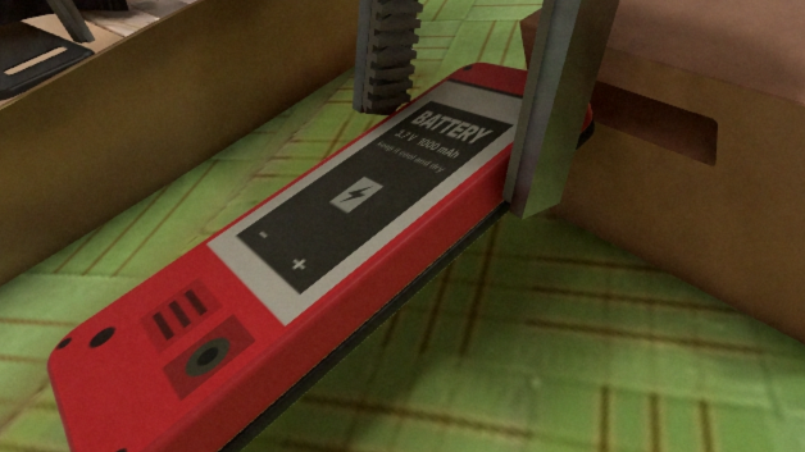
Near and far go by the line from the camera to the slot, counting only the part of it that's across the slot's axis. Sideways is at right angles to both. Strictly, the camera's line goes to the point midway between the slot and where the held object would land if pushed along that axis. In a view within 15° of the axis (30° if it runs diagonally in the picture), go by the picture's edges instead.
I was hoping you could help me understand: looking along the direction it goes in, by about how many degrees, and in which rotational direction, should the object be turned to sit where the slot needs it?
9° clockwise
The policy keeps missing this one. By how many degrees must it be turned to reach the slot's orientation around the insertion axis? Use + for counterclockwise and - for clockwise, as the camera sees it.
-9°
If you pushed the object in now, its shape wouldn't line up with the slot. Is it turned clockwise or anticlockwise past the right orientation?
It's turned anticlockwise past it.
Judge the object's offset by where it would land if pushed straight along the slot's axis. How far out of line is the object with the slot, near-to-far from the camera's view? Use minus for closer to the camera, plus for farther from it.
+18.4 mm
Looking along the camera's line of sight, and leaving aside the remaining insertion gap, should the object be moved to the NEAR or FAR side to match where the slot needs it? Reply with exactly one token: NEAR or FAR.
NEAR
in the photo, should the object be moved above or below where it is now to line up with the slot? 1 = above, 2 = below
2
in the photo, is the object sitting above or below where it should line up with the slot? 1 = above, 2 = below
1
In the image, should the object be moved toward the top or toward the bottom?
Bottom
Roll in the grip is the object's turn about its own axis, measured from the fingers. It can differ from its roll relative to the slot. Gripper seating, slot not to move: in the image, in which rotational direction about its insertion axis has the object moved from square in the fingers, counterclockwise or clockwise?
Counterclockwise
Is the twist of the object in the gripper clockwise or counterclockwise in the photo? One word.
counterclockwise
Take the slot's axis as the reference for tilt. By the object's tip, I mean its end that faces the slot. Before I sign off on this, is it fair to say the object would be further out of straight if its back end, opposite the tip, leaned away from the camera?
Yes
